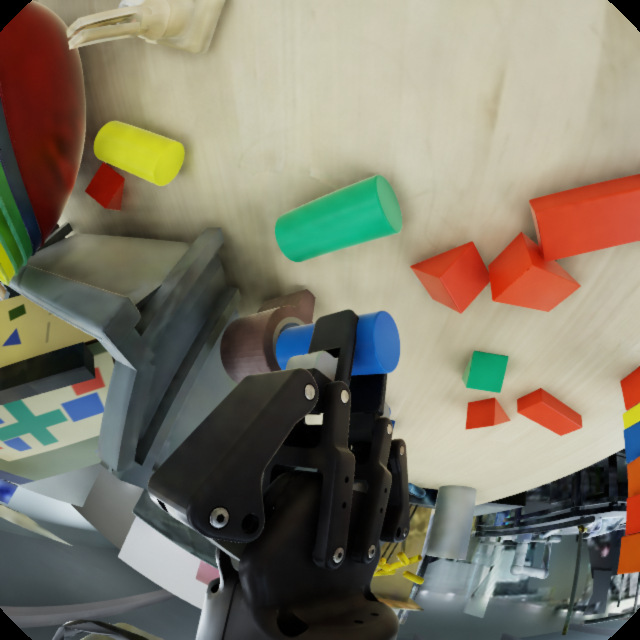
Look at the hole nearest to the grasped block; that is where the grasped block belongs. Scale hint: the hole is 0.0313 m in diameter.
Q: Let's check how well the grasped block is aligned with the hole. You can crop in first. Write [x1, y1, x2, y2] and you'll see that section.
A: [190, 230, 460, 500]
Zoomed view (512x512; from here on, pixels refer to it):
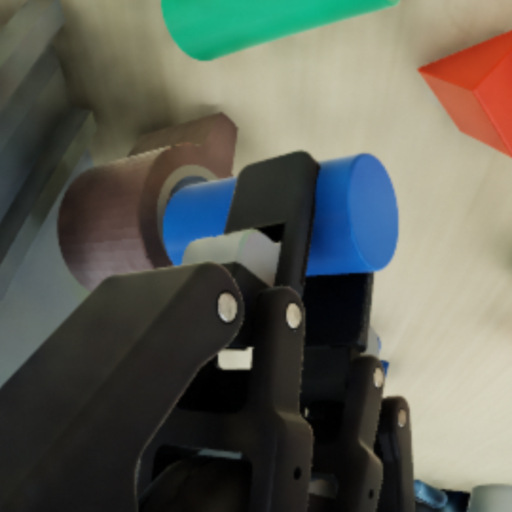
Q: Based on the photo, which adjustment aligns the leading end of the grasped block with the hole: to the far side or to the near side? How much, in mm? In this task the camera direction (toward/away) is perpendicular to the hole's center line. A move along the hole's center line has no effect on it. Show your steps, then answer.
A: Leading end at (196, 232), hole at (198, 220)
Gap along the axis ≈ 12.7 mm
Pushed straight in, it lands at (168, 235)
Its miss has a component of 31.9 px to the near side
Scale that way ≈ 2.11 px/mm
Offset = 31.9 / 2.11 = 15.1 mm
=> Far side, 15.1 mm
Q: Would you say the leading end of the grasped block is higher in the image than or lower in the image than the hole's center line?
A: Lower
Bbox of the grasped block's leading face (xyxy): [161, 185, 227, 279]
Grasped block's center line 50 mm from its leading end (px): (339, 215)
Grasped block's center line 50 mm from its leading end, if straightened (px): (339, 215)
